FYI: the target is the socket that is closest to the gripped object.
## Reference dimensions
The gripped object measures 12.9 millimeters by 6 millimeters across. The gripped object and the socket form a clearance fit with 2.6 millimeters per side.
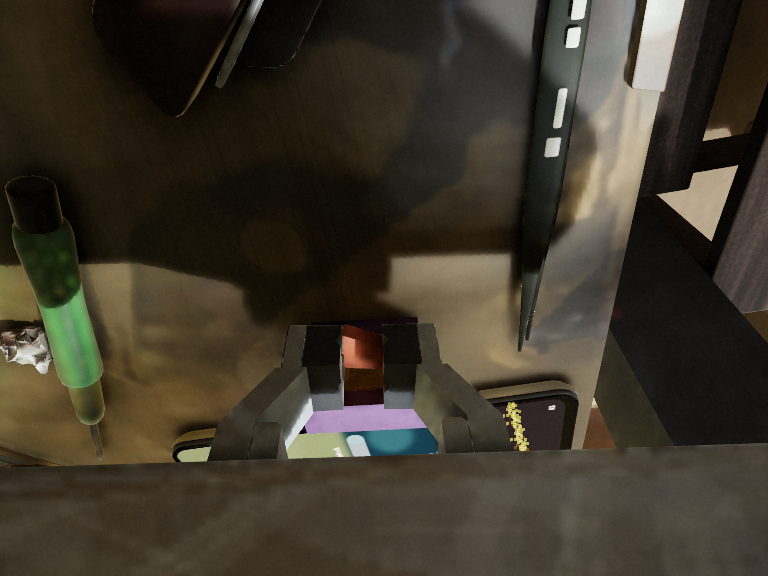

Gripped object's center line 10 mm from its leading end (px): (360, 339)
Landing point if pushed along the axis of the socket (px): (364, 367)
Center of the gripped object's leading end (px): (364, 362)
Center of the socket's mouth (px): (370, 371)

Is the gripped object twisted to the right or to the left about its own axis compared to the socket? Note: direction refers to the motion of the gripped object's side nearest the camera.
Left

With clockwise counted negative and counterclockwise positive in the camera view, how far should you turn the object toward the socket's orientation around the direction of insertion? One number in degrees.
+7°

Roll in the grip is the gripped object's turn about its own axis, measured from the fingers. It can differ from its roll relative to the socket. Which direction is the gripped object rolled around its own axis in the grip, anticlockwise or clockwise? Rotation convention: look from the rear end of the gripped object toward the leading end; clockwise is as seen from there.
Clockwise

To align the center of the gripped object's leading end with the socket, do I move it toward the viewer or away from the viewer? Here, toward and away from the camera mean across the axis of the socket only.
Toward

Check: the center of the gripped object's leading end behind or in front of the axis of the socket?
Behind

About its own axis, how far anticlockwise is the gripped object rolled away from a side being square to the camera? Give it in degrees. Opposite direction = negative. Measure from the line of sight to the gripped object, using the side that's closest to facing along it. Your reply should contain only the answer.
-13
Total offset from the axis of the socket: 3 mm
